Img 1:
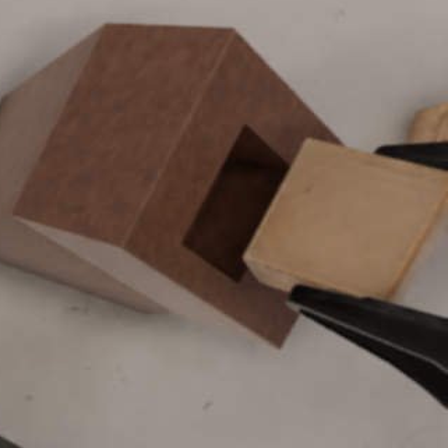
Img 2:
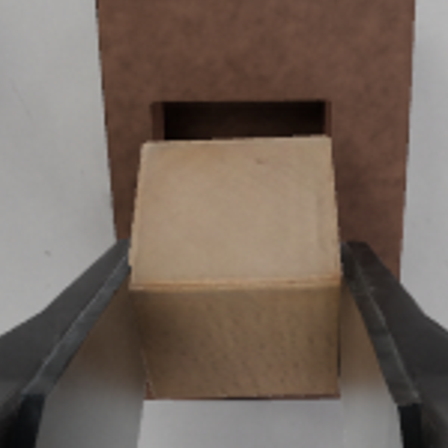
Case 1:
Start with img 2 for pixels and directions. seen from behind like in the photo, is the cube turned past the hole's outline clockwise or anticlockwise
anticlockwise
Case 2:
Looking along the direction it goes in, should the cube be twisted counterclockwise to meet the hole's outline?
No.
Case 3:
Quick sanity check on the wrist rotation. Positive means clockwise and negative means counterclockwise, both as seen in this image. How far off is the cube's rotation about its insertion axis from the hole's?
-2°
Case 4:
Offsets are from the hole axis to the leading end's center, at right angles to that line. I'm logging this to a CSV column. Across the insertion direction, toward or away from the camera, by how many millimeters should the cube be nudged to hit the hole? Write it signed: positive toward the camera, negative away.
-2.0
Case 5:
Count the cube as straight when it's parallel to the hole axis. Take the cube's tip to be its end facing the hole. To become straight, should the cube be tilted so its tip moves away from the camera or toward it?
It should be tilted so its tip moves away from the camera.
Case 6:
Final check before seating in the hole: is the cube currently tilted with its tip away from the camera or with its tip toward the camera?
It is tilted with its tip 19° toward the camera.
